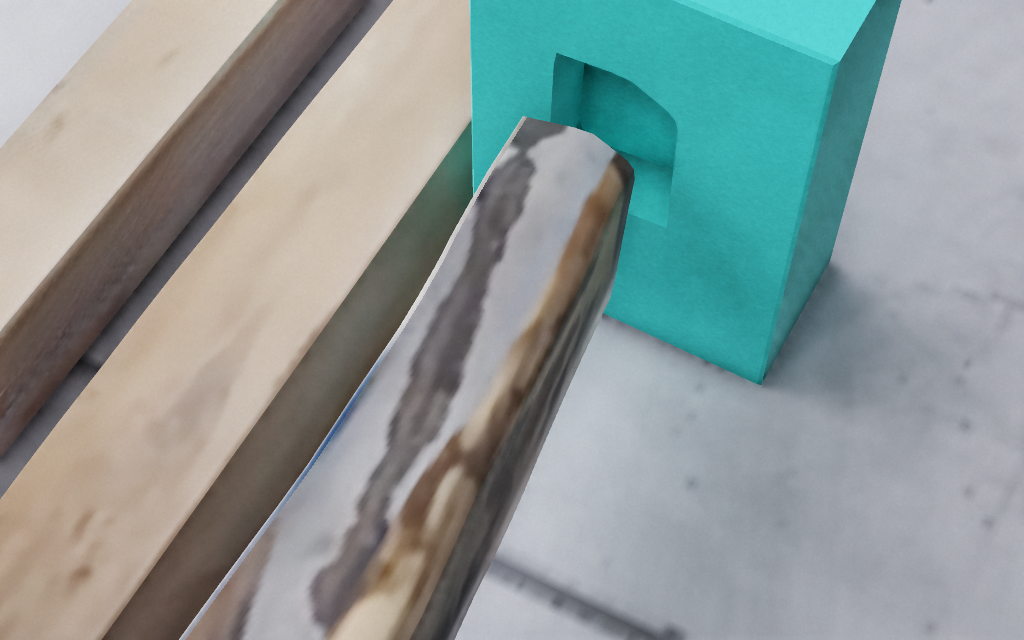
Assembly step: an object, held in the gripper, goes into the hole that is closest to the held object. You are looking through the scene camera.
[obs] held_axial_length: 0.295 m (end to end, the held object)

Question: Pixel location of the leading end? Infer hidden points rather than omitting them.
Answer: (567, 202)
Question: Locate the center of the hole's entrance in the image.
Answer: (610, 143)
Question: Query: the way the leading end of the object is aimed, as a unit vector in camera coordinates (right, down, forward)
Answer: [0.34, -0.65, 0.68]
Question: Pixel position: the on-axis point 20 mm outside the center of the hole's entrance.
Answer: (556, 225)
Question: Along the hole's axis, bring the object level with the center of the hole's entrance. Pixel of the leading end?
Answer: (607, 142)
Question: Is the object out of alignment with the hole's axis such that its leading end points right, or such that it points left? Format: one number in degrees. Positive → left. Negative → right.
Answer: 4
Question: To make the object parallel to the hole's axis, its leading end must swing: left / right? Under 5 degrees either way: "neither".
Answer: neither
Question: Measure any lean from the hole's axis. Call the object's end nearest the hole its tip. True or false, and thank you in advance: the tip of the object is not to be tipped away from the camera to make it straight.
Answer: True
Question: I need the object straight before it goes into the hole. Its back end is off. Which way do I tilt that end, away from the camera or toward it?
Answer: Away from the camera.
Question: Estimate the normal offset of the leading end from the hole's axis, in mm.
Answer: 0.6 mm
